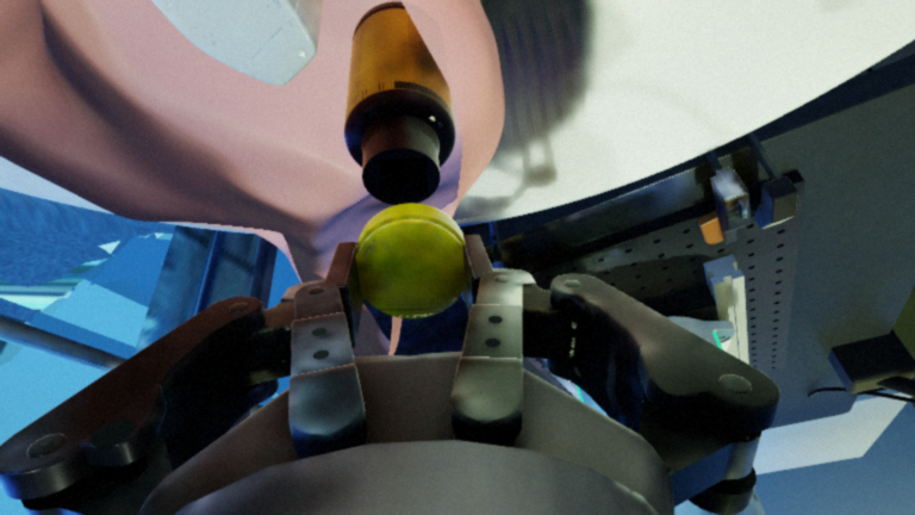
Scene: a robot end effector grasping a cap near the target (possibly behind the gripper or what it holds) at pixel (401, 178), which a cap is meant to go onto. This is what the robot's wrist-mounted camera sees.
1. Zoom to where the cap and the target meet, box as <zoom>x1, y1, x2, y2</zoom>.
<zoom>260, 70, 510, 320</zoom>
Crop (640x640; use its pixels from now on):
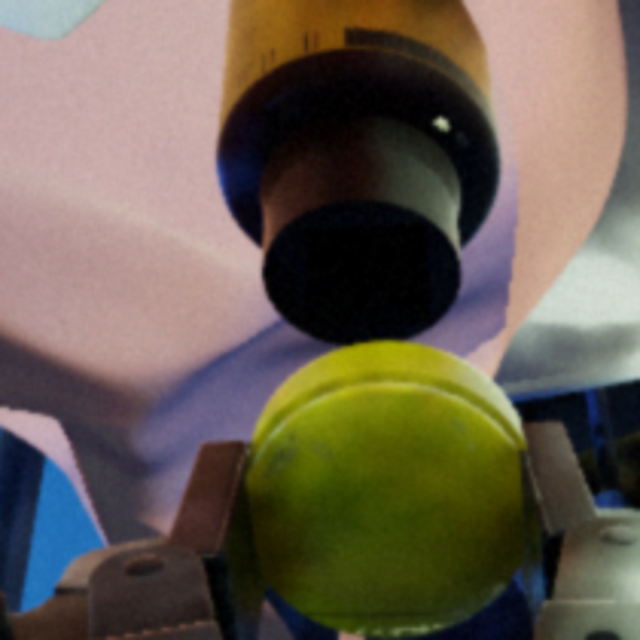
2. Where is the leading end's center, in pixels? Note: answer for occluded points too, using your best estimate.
(390, 470)
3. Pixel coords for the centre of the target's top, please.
(362, 278)
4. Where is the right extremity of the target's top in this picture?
(462, 277)
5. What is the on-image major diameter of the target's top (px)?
199
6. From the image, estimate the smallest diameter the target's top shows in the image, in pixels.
147
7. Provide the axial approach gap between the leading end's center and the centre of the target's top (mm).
37.0
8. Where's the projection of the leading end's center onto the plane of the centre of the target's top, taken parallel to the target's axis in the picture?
(384, 291)
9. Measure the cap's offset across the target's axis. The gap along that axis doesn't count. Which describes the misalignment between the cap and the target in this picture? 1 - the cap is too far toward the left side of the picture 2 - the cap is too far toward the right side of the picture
2
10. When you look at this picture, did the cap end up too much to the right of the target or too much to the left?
right
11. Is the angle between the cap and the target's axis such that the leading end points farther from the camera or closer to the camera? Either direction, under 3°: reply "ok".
farther
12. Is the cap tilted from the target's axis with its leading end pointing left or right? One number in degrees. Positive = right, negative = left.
1
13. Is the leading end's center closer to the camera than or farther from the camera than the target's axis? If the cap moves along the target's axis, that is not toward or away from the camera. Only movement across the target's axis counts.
farther
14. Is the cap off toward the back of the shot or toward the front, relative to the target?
Toward the back
